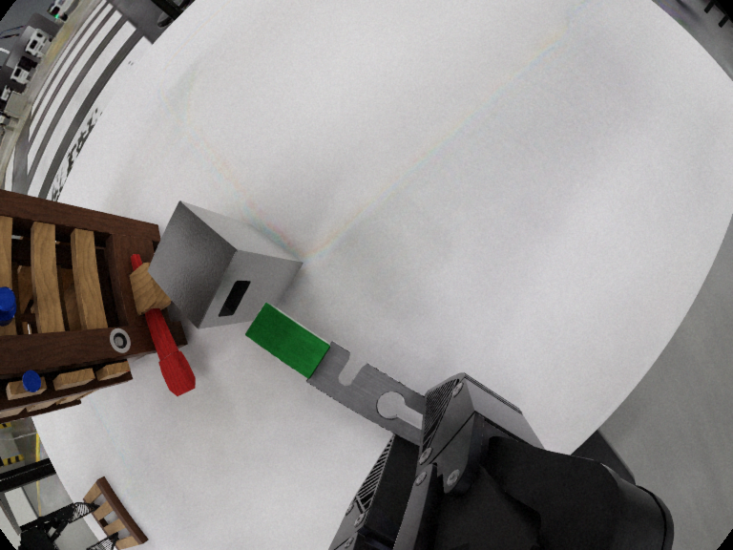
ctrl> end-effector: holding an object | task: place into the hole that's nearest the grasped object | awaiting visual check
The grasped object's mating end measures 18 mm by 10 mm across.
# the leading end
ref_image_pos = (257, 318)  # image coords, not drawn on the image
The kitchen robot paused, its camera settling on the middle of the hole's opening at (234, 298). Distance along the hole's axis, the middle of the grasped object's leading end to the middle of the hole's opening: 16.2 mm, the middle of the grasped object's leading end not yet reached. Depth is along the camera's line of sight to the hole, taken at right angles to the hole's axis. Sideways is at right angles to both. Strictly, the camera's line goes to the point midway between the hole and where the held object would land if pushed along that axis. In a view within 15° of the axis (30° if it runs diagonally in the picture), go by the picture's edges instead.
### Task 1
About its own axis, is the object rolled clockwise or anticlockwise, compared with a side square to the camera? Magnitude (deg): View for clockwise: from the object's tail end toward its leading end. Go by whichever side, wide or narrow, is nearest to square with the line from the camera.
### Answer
Anticlockwise, 8°
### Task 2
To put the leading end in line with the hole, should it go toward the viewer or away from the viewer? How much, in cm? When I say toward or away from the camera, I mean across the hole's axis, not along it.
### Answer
0.0 cm
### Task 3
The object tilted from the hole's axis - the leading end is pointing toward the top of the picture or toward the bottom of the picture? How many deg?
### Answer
Down, 5°
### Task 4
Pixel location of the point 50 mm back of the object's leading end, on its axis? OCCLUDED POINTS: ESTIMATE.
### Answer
(349, 379)
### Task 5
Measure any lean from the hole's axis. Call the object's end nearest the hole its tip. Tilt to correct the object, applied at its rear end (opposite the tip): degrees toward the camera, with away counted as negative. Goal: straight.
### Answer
9°
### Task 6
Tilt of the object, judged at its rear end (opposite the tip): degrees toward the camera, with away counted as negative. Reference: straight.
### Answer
-9°
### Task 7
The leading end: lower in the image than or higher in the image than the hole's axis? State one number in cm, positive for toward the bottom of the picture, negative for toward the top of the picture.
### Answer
0.0
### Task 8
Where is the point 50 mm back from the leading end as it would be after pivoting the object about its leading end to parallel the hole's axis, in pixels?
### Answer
(344, 387)
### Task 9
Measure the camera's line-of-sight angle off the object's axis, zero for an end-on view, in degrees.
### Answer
75°
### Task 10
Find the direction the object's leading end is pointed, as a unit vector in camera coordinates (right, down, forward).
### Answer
[-0.84, -0.54, 0.04]
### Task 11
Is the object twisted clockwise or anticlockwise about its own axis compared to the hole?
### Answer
Clockwise
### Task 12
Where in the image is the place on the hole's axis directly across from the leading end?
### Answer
(257, 319)
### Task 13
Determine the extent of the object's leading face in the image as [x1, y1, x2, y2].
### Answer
[243, 301, 270, 334]
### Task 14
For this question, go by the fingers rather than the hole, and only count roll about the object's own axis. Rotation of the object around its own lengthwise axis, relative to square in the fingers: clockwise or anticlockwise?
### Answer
Clockwise
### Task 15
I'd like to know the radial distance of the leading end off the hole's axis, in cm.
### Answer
0.0 cm
